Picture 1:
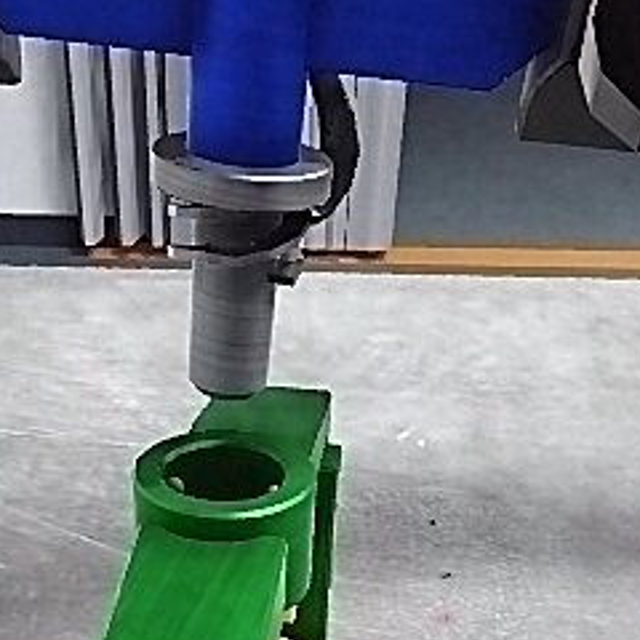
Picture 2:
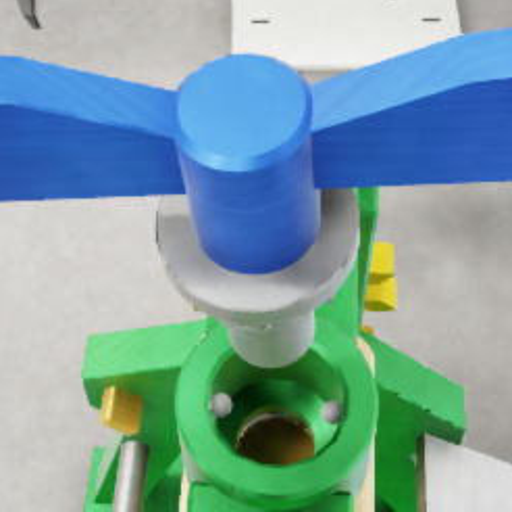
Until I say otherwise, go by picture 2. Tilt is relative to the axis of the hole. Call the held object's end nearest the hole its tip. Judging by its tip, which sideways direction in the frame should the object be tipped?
Left
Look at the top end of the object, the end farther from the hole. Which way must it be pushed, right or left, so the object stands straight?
Right
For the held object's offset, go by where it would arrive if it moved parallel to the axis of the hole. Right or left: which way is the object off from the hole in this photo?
It's off to the left.
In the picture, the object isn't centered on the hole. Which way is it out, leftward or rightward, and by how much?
Leftward, 1 mm
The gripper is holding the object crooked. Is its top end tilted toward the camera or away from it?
toward
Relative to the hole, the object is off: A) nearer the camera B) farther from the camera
B
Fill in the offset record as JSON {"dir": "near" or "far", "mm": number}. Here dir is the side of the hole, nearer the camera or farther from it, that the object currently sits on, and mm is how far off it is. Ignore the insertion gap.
{"dir": "far", "mm": 3}
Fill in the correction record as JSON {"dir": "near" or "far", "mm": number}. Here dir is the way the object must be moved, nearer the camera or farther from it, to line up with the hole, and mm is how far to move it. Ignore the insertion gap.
{"dir": "near", "mm": 3}
